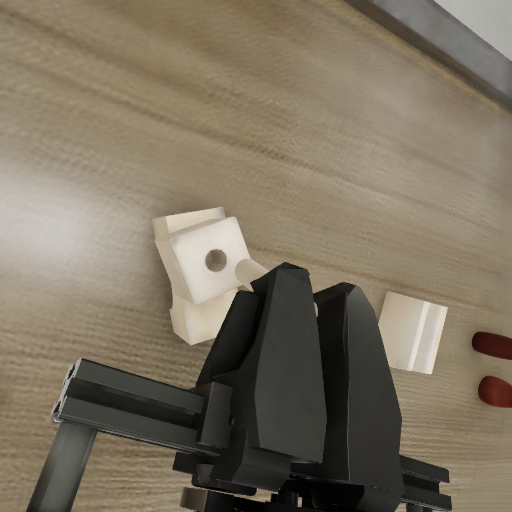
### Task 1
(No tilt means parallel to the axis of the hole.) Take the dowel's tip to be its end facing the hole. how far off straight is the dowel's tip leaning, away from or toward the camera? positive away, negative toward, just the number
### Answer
+4.4°

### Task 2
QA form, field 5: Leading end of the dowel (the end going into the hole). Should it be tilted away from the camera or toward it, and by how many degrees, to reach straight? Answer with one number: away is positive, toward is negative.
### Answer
-4.4°

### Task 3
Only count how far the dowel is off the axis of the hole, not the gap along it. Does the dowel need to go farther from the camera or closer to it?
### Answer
Closer to the camera, by 5 mm.

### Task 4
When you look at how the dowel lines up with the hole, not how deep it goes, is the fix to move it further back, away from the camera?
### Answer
No

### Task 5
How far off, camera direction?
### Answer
5 mm too far from the camera.

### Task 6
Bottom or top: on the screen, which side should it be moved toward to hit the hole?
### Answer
top

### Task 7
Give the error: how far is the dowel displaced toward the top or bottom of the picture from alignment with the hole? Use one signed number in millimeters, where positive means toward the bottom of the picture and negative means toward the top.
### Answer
+2 mm

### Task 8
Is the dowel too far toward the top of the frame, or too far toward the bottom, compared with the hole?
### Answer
Too far toward the bottom

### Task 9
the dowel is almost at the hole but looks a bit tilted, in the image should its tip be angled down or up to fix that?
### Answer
its tip should be angled down.
